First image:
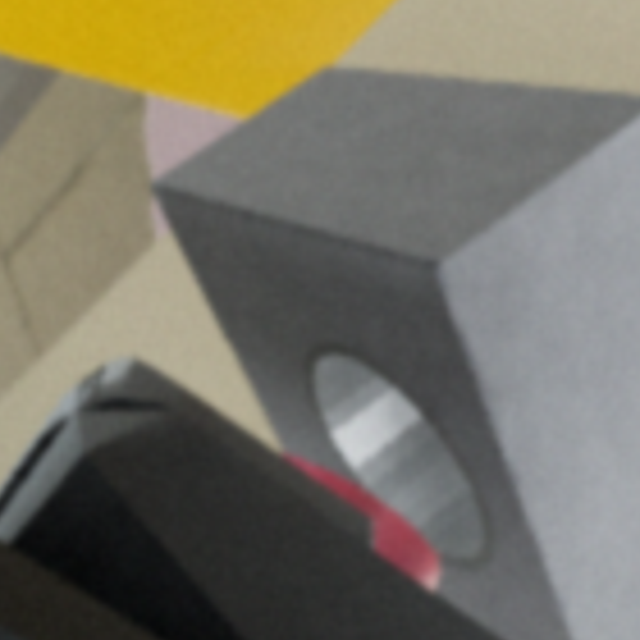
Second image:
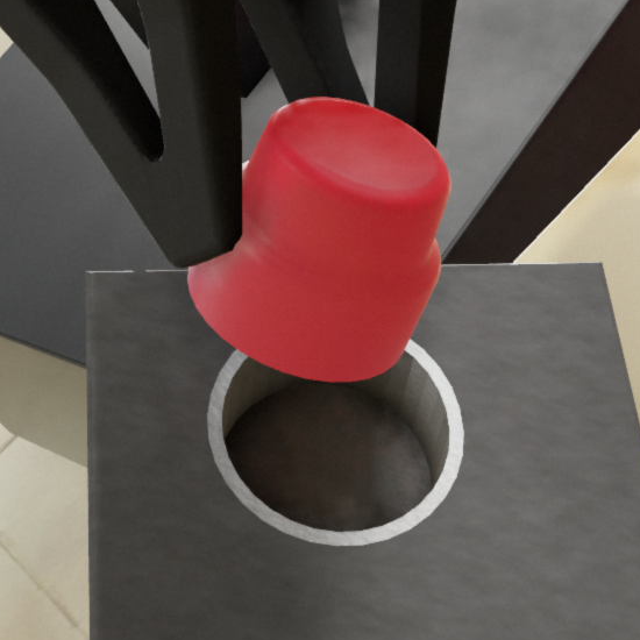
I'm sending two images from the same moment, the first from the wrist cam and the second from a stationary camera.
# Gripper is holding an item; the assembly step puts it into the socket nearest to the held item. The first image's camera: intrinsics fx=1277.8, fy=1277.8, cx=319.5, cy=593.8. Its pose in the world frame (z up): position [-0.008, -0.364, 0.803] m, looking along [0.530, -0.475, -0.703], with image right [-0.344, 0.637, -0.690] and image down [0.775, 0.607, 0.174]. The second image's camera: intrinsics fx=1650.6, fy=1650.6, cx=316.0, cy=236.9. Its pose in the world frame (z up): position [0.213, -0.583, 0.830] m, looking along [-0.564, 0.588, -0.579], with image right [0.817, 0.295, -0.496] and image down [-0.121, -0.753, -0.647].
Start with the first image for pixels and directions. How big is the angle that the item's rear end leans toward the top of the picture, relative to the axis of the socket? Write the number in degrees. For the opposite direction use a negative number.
-21
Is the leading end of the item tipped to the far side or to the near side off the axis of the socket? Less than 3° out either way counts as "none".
Far side
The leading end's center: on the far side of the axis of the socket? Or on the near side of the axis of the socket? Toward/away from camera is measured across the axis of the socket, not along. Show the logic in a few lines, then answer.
The first image: leading end at (320, 519), socket at (395, 459)
The second image: leading end at (296, 306), socket at (336, 423)
Let g be the gap along the axis, d the offset away from the first image's camera, and s the offset downward in the first image
s ≈ 0.2 mm
In the first image it looks 12.3 mm out along the axis: 0.94 g + 0.35 d = 12.3
In the second image it looks -9.3 mm across the axis (right is positive): 0.78 d + 0.62 s = -9.3
Solving: g = 17.6 mm, d = -12.1 mm
So: Near side
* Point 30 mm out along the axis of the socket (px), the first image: (232, 586)
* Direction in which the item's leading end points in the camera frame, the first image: [0.46, -0.84, 0.28]
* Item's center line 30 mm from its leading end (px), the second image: (365, 143)
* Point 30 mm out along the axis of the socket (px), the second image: (359, 315)
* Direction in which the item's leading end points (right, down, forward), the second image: [-0.32, 0.77, 0.55]
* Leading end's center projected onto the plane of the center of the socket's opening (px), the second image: (287, 369)
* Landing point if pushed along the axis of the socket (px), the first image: (421, 441)
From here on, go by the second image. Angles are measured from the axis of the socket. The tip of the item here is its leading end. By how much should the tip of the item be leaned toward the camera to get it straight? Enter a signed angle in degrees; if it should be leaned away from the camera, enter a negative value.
-19°
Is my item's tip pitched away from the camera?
No.
